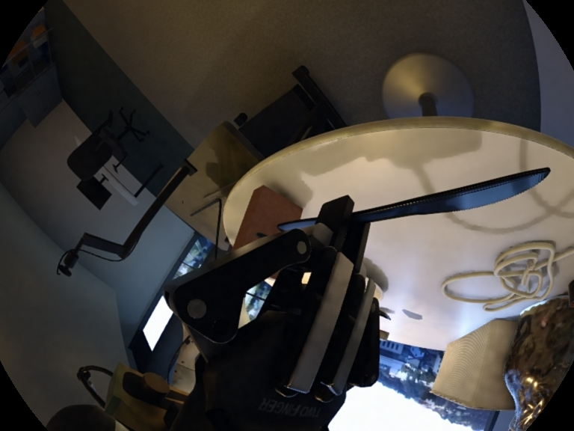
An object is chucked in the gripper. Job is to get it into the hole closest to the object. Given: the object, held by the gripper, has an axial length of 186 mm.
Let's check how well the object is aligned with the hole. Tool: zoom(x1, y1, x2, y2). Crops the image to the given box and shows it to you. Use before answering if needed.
zoom(240, 190, 340, 290)
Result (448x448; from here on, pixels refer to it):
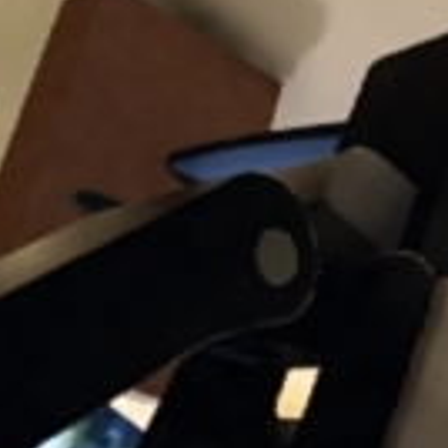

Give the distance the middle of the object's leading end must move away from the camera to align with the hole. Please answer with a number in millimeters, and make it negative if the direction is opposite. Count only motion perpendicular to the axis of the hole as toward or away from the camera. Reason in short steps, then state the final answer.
Leading end at (186, 180), hole at (120, 218)
Gap along the axis ≈ 22.5 mm
Pushed straight in, it lands at (126, 191)
Its miss has a component of 10.0 px further from the camera
Scale that way ≈ 4.08 px/mm
Offset = 10.0 / 4.08 = 2.5 mm
So: -2.5

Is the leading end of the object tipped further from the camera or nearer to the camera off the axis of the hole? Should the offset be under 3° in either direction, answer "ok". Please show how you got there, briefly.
If it were straight, the object would be seen about 35° from end-on
It's seen about 35° from end-on
Its back end leans 35 - 35 = 0°
So: ok
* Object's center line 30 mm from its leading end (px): (288, 164)
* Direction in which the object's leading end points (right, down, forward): [-0.59, 0.15, 0.79]
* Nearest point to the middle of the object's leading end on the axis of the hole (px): (180, 211)
